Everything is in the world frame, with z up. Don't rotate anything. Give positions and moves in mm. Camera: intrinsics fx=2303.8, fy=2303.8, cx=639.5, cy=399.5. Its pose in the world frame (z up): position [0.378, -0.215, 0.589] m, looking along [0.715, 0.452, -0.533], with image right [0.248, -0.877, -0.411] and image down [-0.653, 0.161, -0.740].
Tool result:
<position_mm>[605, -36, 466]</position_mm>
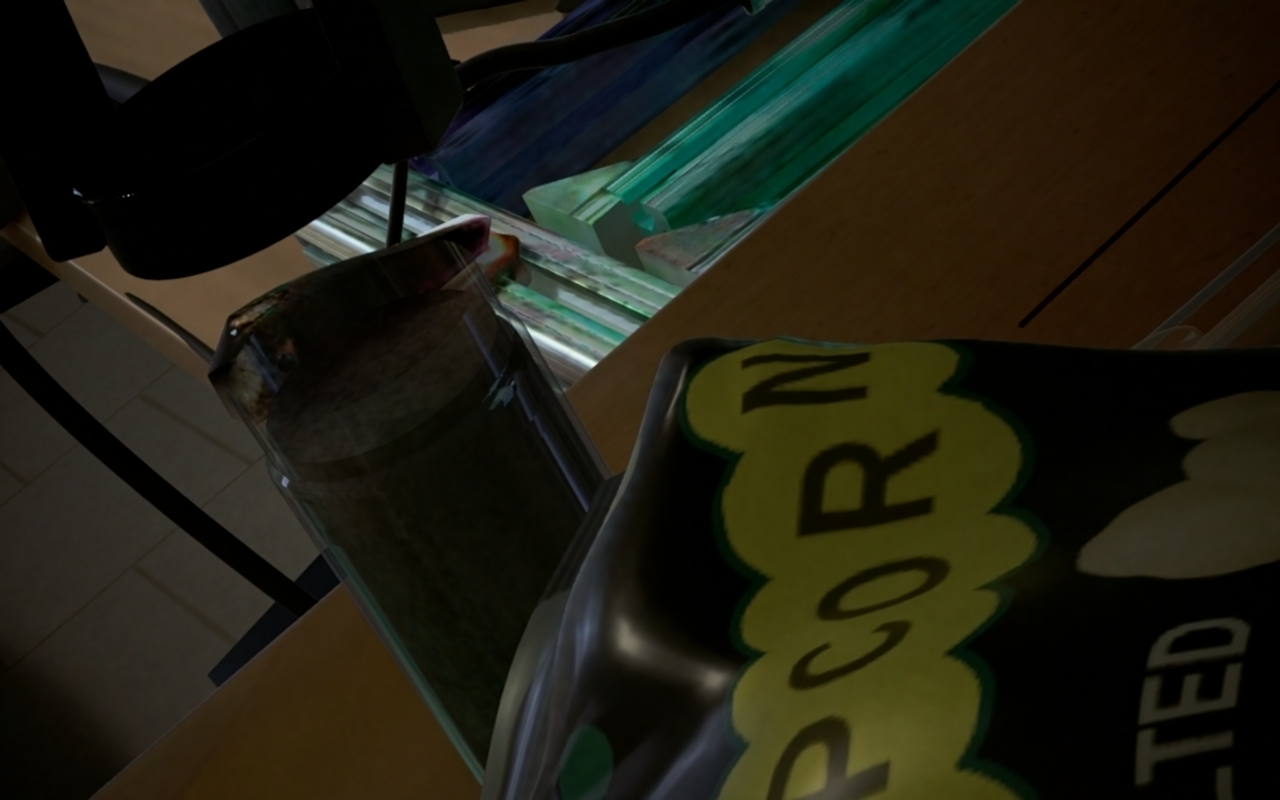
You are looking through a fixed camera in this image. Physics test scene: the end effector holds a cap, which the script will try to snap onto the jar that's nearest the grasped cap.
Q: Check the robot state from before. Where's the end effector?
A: [605, -36, 466]
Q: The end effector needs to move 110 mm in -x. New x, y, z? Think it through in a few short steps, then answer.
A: Now at [605, -36, 466]
Move by [-110, 0, 0]
x: 605 - 110 = 495
y: -36 + 0 = -36
z: 466 + 0 = 466
Answer: [495, -36, 466]
